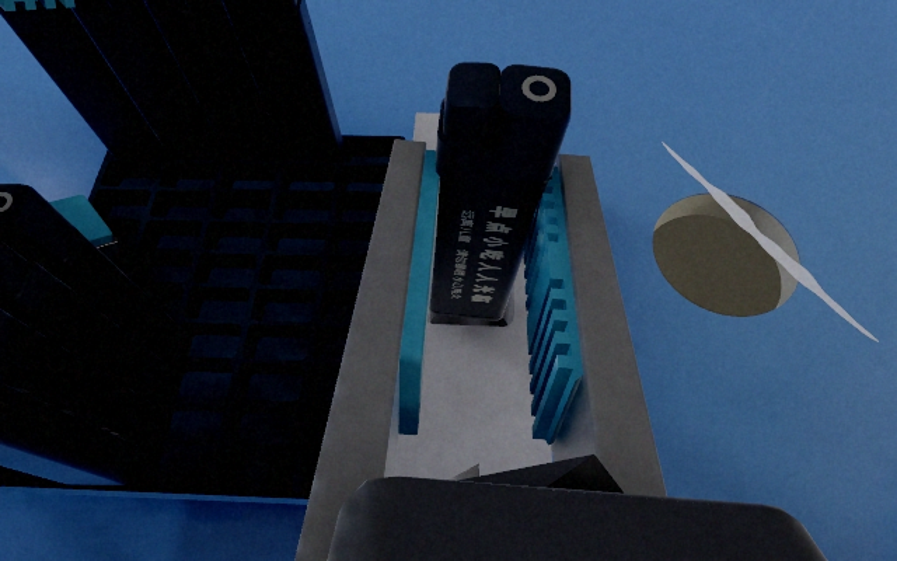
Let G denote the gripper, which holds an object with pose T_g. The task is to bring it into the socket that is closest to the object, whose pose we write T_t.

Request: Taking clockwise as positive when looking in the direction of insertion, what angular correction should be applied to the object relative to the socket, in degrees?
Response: -2°
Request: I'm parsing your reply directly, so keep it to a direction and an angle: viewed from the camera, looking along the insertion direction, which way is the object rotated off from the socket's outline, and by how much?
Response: clockwise 2°
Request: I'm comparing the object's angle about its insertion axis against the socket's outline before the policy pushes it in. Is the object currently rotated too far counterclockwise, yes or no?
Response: No.
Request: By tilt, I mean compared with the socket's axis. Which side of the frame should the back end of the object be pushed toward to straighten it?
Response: Left
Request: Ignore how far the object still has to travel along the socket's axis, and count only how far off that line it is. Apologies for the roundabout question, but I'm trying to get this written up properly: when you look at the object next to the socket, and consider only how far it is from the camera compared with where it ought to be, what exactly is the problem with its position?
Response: It's too close to the camera
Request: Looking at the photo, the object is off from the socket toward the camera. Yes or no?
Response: Yes
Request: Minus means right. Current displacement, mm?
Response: 0.8 mm
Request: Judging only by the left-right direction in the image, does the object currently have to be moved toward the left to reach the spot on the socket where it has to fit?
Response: No
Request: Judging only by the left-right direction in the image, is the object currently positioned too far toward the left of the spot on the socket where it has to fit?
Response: Yes
